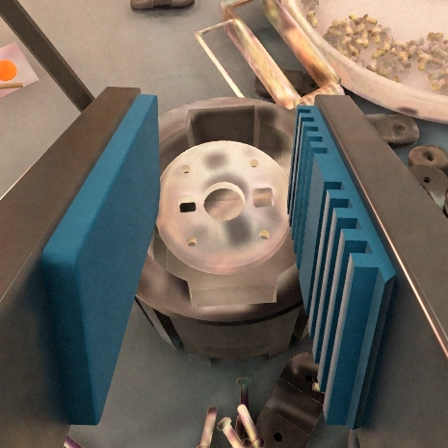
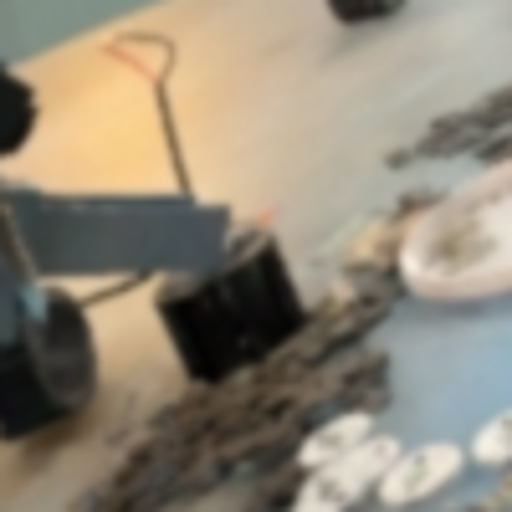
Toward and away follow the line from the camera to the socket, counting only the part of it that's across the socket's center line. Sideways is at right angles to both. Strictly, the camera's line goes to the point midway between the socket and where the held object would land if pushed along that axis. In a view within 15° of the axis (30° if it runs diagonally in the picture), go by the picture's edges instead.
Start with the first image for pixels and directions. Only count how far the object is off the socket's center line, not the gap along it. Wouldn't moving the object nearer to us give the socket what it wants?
No
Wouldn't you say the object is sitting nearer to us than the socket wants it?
Yes
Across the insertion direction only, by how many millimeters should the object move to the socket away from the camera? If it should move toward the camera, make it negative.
+4.0 mm
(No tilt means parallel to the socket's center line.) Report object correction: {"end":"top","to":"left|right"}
{"end":"top","to":"left"}
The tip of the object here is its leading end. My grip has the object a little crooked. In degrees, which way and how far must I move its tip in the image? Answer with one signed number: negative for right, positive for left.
-2.6°
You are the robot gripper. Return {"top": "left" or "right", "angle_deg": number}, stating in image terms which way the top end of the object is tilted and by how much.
{"top": "right", "angle_deg": 2.6}
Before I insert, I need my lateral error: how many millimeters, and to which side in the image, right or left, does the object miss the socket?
0.8 mm, left
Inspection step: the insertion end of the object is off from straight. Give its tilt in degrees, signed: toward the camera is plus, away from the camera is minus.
-5.8°
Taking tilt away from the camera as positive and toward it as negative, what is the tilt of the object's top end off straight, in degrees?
-5.8°
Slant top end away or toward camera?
away
